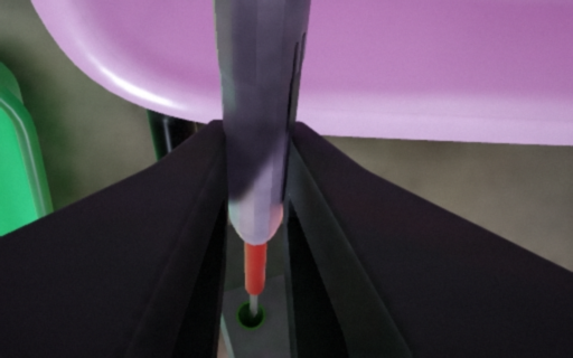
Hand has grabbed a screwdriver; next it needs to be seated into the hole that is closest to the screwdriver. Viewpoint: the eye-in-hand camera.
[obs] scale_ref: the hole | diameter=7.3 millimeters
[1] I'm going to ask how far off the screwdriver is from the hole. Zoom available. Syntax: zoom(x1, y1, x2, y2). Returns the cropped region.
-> zoom(200, 238, 320, 358)
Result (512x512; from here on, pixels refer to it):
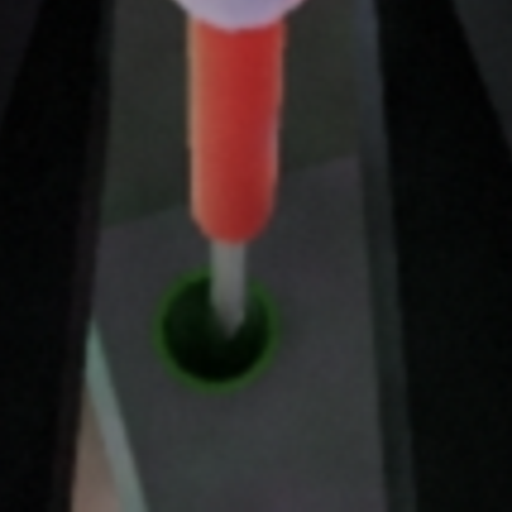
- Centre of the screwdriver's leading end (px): [229, 331]
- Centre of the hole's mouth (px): [216, 328]
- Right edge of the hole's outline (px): [270, 329]
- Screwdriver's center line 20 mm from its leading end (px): [232, 220]
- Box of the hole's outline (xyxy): [163, 276, 268, 382]
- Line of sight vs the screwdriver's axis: 19°
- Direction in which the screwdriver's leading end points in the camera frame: [-0.05, 0.52, 0.85]
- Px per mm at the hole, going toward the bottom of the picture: 14.6
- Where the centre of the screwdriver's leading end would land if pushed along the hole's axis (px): [227, 353]
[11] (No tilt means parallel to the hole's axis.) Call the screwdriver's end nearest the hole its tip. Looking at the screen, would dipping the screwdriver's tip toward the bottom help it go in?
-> No
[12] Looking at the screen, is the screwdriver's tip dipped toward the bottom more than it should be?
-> Yes
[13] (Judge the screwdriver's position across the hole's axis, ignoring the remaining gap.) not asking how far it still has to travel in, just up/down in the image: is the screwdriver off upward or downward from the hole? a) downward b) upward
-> a
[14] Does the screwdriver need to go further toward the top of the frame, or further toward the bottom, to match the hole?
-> Further toward the top
